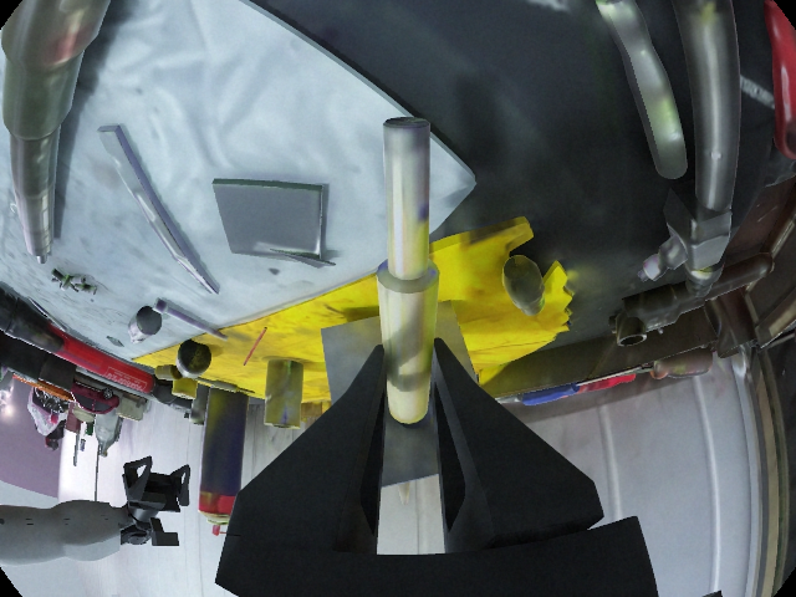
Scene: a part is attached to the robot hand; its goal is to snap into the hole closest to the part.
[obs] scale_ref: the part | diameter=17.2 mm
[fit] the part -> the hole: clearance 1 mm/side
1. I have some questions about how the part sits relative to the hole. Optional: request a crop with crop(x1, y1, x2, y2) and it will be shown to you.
crop(320, 320, 450, 450)
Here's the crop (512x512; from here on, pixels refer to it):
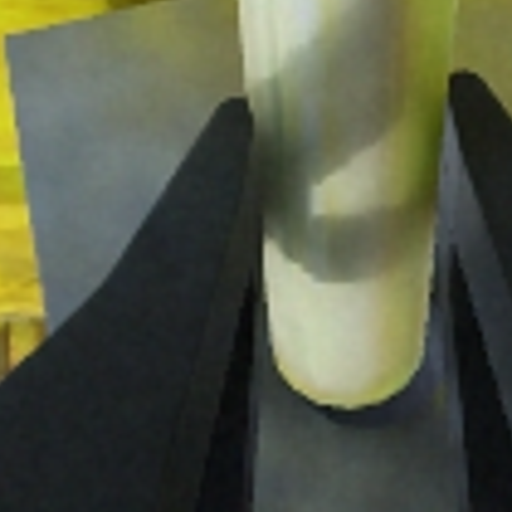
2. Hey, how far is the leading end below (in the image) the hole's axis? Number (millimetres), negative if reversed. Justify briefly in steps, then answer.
Leading end at (348, 342), hole at (367, 348)
Gap along the axis ≈ 4.0 mm
Pushed straight in, it lands at (348, 348)
Its miss has a component of 0.7 px up in the image
Scale that way ≈ 8.27 px/mm
Offset = 0.7 / 8.27 = 0.1 mm
Answer: -0.1
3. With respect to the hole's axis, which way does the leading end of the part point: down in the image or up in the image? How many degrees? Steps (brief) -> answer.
Leading end at (348, 342)
50 mm back along its center line: (348, 62)
If it were straight, that would be at (338, 234)
The difference has a component of 181.2 px up in the image
At about 11.68 px/mm, that's 181.2 / 11.68 = 15.5 mm
Its rear end leans asin(15.5 / 50) = 18° that way, so its leading end points down in the image
Answer: Down, 18 degrees
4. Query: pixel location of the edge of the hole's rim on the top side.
(366, 269)
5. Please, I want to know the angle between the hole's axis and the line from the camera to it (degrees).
9 degrees
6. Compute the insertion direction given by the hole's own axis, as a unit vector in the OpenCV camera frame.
[0.04, 0.48, 0.88]
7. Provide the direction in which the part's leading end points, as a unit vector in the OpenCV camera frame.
[0.02, 0.73, 0.69]
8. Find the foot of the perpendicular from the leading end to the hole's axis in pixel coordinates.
(367, 342)
